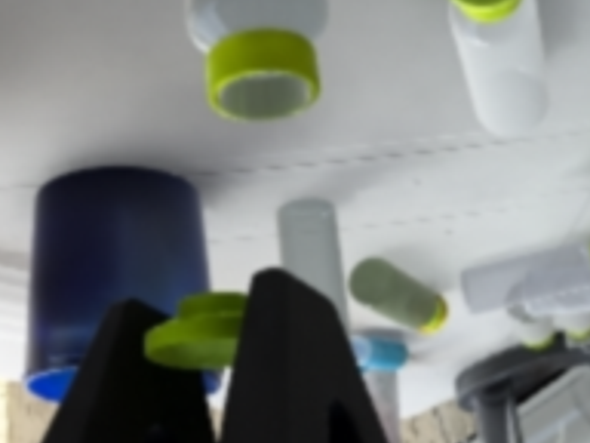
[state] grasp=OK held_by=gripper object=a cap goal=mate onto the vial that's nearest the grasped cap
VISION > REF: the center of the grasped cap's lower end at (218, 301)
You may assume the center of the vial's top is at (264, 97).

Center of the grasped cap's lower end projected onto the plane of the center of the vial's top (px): (205, 114)
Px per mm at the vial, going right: 7.9
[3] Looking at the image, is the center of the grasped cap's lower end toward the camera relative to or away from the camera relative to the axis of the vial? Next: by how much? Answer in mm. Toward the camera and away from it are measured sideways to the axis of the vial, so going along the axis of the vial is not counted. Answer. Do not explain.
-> 3.5 mm away
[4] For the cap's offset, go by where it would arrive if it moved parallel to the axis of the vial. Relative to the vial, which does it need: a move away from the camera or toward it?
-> toward
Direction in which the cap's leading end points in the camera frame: [-0.07, -0.84, 0.54]
